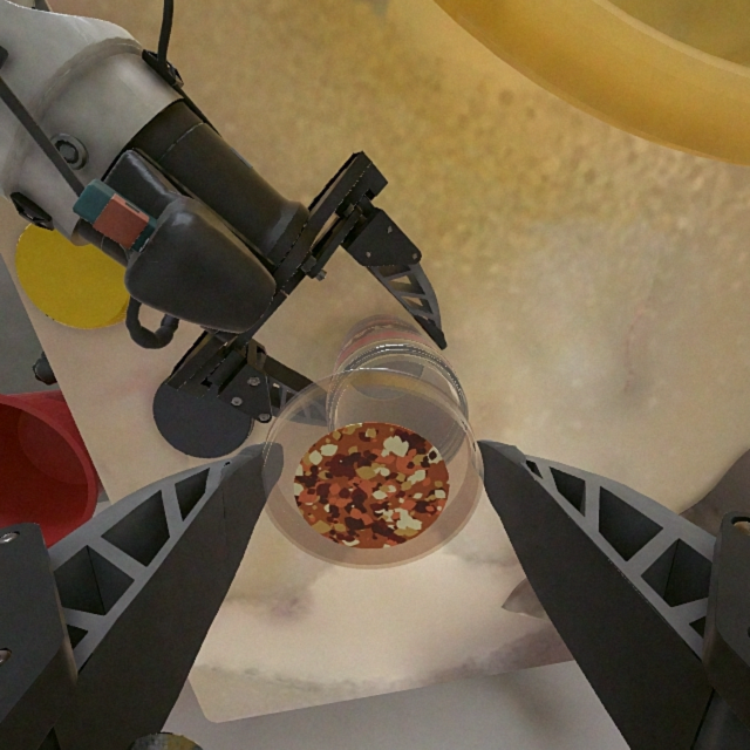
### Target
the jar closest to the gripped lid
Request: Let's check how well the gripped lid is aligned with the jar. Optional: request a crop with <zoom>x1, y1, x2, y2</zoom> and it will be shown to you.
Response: <zoom>250, 270, 560, 580</zoom>
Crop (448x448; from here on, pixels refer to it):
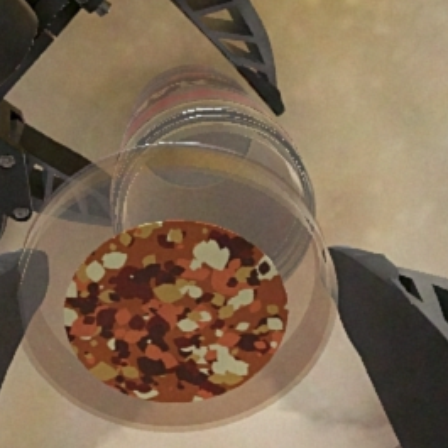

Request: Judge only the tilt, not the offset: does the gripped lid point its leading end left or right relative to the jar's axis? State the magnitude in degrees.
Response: 1° right

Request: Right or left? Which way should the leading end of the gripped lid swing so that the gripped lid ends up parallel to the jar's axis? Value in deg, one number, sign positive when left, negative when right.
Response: 1

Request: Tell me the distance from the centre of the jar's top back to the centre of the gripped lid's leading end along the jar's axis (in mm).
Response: 38.1

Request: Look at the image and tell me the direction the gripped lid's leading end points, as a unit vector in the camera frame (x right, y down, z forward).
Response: [-0.03, -0.38, 0.92]

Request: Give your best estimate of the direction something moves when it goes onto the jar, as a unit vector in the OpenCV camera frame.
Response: [-0.03, -0.27, 0.96]

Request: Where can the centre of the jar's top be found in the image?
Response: (215, 223)

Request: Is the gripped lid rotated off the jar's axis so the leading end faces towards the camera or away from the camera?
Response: towards

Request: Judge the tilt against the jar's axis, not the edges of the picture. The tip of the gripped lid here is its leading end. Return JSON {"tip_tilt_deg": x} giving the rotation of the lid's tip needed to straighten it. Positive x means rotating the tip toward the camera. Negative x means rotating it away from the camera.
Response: {"tip_tilt_deg": -7}

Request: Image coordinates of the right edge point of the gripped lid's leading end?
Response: (327, 261)

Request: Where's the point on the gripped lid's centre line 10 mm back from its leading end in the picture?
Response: (176, 311)

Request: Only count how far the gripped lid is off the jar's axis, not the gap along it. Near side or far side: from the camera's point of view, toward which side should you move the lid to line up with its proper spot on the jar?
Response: Far side

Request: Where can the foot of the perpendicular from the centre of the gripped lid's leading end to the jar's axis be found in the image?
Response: (232, 291)

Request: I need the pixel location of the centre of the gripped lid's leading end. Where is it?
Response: (175, 281)

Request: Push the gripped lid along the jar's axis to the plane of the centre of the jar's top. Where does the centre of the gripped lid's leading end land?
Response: (172, 215)

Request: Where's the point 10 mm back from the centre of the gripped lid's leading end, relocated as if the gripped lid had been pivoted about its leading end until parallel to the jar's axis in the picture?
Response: (176, 306)
